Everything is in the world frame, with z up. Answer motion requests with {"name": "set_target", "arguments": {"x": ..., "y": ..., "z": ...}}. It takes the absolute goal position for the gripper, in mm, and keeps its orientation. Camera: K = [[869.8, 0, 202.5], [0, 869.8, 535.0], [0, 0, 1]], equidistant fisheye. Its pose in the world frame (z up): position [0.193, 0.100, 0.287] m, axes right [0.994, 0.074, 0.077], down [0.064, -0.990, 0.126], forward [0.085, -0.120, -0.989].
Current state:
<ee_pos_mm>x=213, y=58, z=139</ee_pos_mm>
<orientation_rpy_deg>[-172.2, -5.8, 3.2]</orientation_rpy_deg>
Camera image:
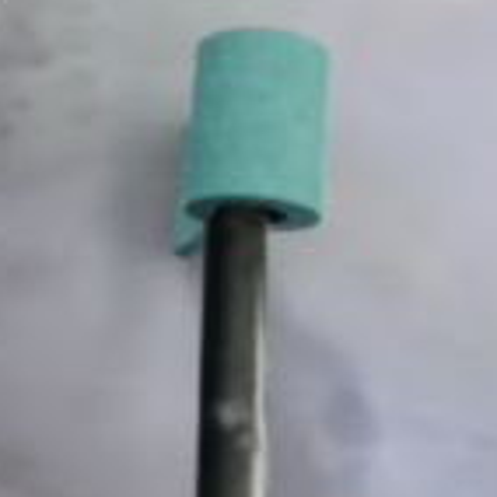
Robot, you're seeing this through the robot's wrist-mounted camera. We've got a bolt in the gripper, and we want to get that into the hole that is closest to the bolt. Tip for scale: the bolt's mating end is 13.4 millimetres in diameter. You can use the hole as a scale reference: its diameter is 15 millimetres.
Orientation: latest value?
[-172.2, -5.8, 3.2]
